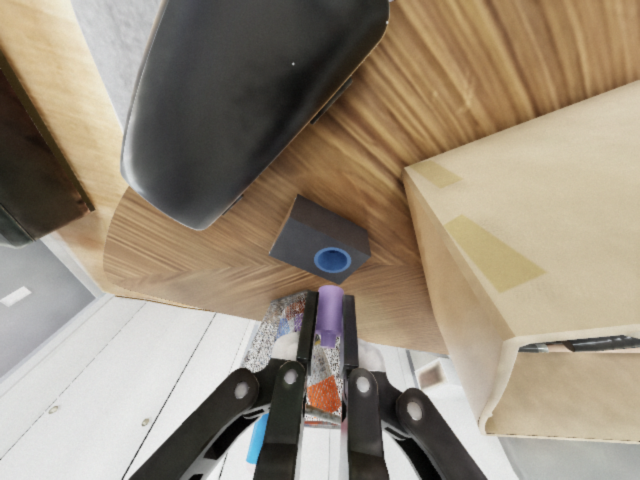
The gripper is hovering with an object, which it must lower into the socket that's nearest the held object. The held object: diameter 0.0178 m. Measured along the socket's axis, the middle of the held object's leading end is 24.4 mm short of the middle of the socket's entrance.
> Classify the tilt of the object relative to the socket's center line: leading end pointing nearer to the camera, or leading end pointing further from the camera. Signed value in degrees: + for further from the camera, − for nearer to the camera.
-11
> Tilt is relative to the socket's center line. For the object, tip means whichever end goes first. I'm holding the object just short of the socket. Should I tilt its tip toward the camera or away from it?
Away from the camera.
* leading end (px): [331, 290]
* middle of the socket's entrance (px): [332, 260]
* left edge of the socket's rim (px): [317, 260]
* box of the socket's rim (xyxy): [317, 250, 347, 270]
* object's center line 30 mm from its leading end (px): [328, 341]
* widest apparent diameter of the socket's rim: 30 px
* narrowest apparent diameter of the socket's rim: 20 px
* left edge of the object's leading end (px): [318, 289]
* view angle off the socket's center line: 47°
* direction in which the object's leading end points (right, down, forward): [0.10, -0.78, 0.62]
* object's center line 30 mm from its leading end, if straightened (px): [329, 338]
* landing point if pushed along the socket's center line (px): [332, 262]
